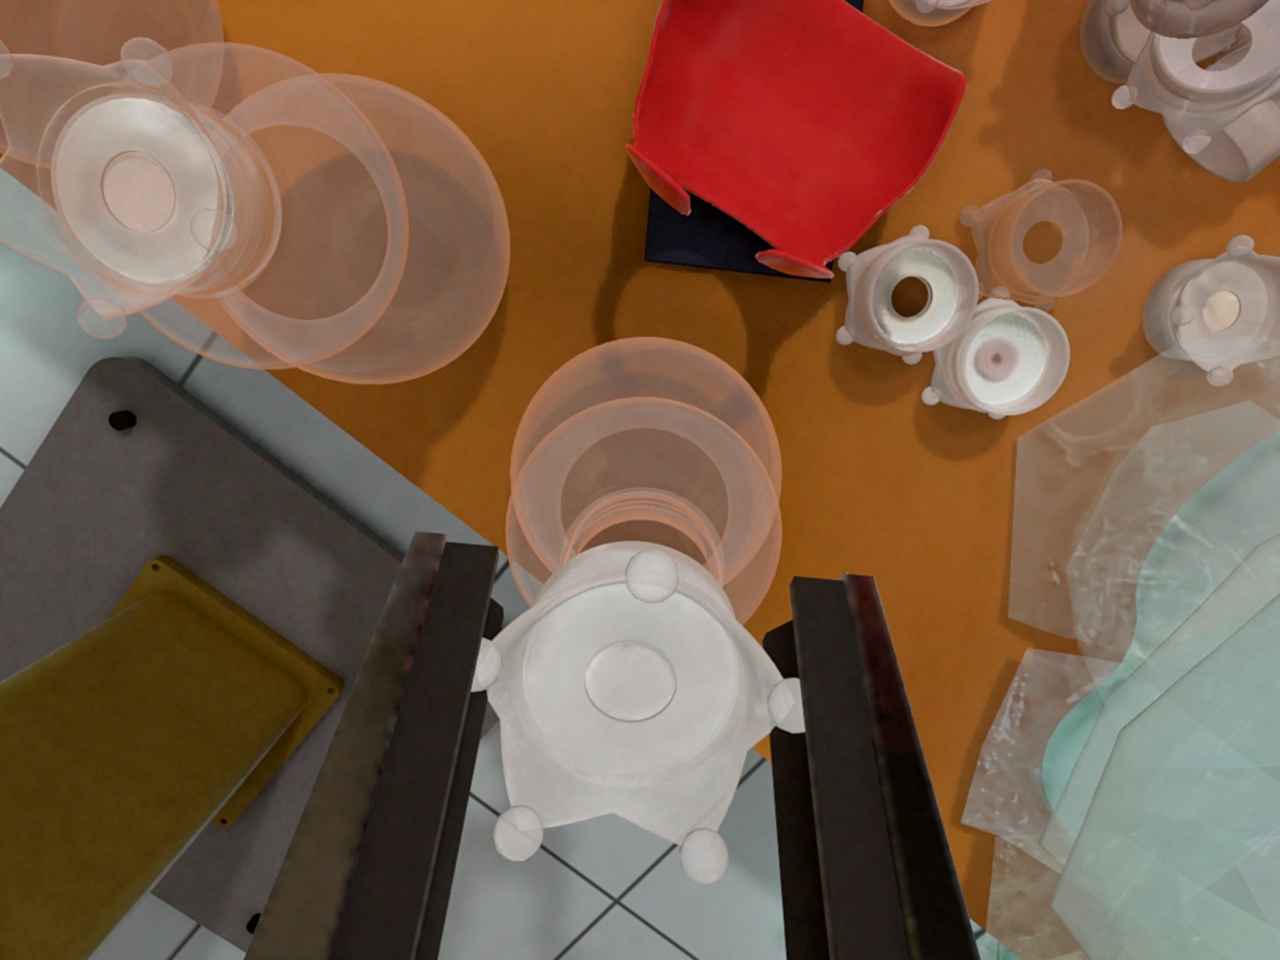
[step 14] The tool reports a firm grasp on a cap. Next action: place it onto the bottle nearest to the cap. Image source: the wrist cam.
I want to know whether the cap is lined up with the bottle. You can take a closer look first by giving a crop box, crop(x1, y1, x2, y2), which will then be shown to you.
crop(420, 420, 820, 820)
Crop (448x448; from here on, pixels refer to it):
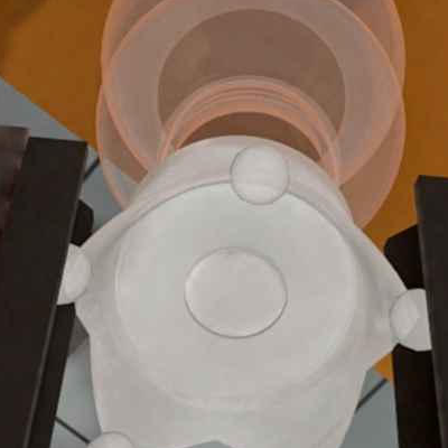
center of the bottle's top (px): (246, 186)
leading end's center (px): (237, 247)
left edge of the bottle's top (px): (155, 182)
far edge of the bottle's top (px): (242, 269)
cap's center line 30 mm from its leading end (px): (233, 355)
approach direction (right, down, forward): [0.02, -0.25, 0.97]
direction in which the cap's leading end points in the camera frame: [0.01, -0.23, 0.97]
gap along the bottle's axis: 31.7 mm
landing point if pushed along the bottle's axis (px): (242, 174)
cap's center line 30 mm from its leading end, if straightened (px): (230, 359)
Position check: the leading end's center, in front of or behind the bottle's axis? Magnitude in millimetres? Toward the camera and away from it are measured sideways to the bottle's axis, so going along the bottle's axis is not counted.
in front, 2.7 mm
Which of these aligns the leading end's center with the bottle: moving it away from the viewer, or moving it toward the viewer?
away
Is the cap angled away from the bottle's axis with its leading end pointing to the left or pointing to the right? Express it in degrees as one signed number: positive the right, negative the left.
-0.6
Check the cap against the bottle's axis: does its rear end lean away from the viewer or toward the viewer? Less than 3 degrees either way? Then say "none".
none
